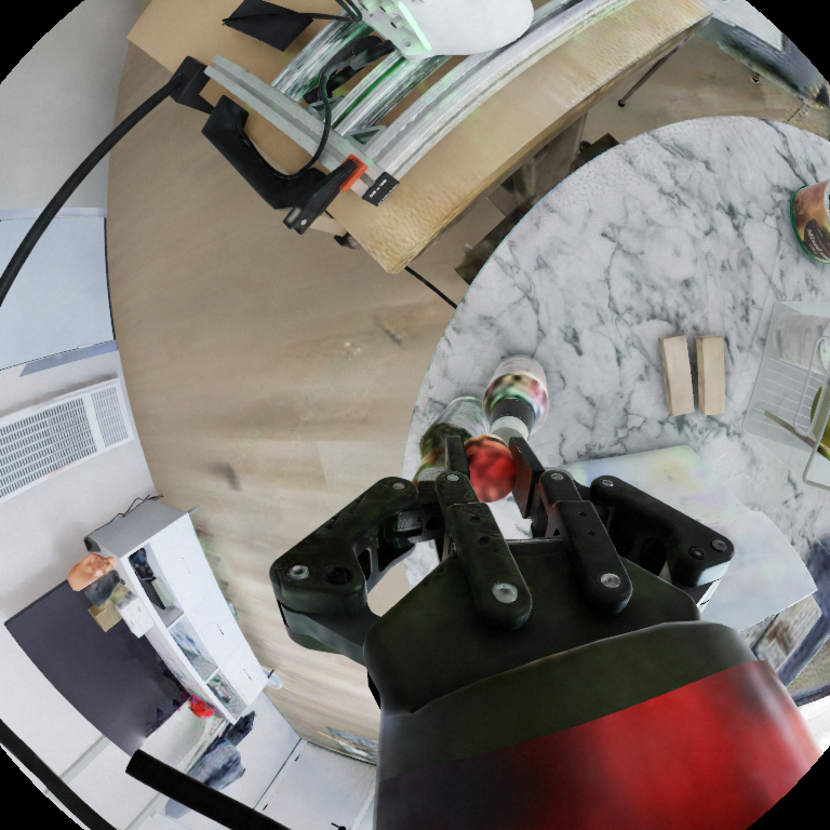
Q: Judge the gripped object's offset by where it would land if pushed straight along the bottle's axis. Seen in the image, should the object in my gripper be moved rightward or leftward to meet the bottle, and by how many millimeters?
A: Rightward, 9.2 mm
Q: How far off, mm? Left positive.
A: 9.2 mm
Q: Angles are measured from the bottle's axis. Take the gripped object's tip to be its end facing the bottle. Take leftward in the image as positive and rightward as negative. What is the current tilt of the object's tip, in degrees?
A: 17°
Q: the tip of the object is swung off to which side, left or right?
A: left
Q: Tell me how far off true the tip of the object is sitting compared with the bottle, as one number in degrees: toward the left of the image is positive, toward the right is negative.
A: 17°
